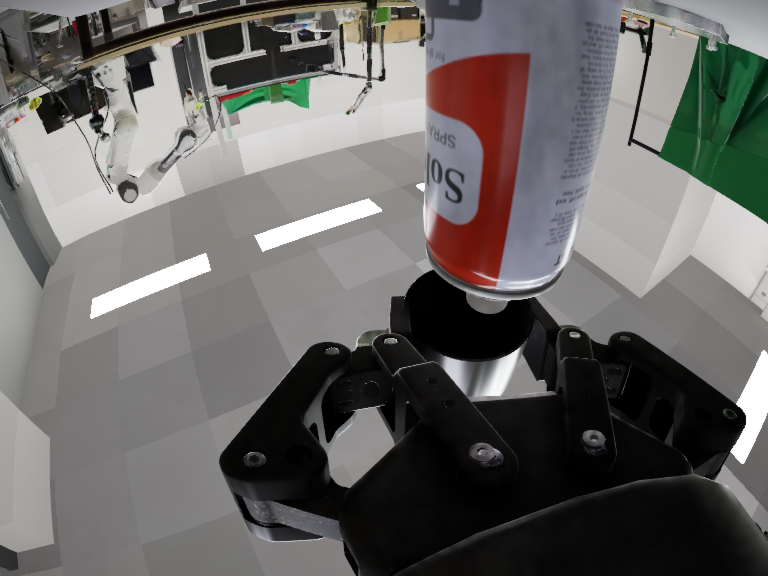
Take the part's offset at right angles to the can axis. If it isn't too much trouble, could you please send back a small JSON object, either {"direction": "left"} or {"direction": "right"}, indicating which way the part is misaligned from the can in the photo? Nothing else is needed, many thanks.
{"direction": "left"}
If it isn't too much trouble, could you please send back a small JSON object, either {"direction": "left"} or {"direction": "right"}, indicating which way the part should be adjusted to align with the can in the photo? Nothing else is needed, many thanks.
{"direction": "right"}
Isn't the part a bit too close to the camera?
Yes
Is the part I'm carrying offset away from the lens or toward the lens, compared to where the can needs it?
It's offset toward the lens.
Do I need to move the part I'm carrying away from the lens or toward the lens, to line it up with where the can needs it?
I need to move it away from the lens.
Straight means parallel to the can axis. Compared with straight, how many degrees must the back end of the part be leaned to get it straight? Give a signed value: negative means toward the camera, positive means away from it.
-2°
